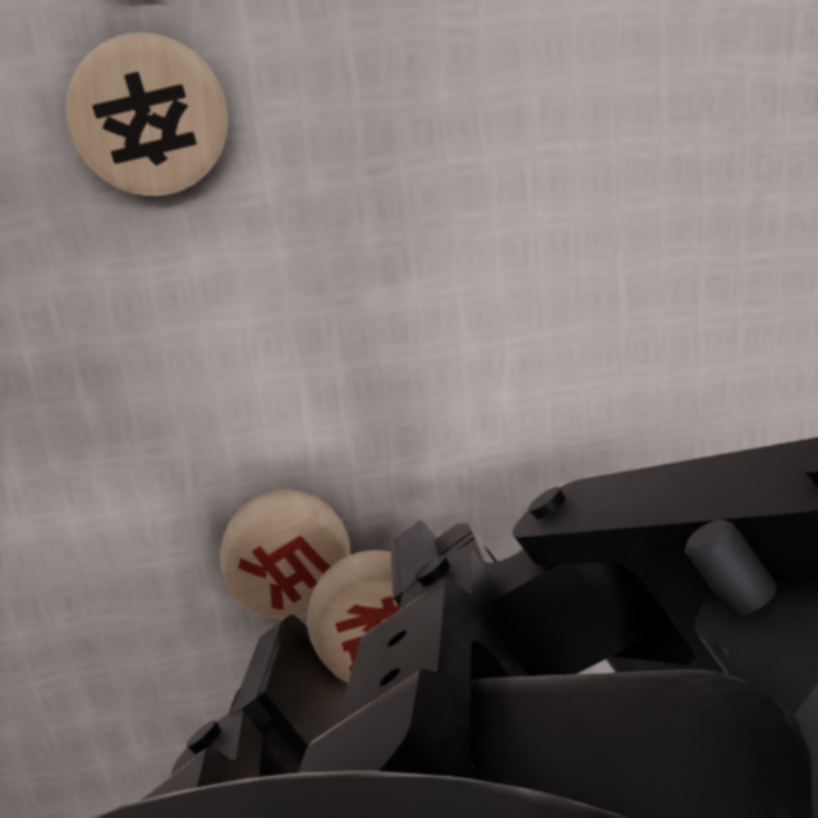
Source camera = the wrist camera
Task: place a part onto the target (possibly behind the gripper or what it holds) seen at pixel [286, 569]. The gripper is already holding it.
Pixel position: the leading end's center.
(371, 603)
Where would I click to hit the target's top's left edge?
(223, 578)
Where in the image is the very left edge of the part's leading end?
(309, 613)
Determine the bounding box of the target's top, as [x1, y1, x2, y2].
[223, 514, 347, 621]
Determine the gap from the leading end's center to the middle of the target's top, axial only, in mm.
2.7 mm
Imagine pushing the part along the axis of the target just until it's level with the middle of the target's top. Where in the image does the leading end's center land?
(369, 596)
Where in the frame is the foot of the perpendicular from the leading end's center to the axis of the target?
(287, 576)
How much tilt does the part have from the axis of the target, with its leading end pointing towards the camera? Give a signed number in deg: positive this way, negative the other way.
-4
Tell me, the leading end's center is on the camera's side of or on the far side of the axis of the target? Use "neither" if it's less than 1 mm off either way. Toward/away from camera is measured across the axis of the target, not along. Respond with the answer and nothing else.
far side
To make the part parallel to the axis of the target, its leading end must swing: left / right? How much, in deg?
right, 1°
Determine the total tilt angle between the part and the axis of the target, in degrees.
4°
